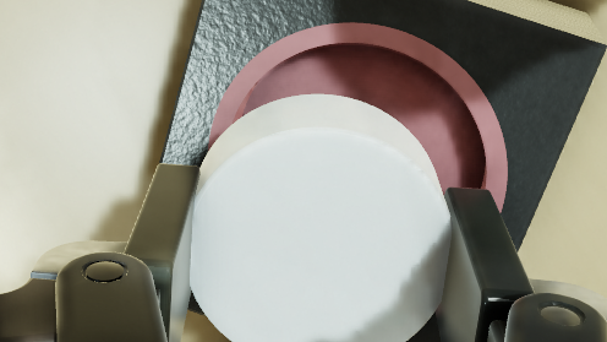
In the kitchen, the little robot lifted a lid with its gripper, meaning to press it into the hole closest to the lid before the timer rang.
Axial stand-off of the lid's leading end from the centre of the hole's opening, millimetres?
15.9 mm

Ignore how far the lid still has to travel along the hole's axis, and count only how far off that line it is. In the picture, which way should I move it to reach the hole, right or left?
right

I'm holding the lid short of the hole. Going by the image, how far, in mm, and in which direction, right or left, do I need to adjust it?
3.4 mm, right

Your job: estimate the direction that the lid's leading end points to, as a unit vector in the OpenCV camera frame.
[0.05, -0.35, 0.94]

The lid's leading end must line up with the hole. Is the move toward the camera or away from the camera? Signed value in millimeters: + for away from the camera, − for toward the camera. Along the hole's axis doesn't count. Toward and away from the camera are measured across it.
-3.7

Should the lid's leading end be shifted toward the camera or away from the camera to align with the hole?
Toward

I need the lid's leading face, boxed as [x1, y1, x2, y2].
[192, 93, 441, 319]

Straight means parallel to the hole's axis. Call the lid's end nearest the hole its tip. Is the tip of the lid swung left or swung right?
It's swung left.

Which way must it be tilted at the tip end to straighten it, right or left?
right

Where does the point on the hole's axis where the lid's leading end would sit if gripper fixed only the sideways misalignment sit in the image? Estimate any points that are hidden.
[340, 201]

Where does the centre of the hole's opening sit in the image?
[352, 171]

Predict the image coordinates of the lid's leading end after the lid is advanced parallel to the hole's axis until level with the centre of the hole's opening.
[329, 180]

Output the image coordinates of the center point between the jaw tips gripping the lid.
[316, 225]

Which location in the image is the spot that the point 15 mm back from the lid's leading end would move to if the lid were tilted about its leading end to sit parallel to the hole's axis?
[301, 246]

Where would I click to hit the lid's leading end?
[315, 211]

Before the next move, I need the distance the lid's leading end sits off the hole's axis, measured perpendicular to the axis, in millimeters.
5.0 mm
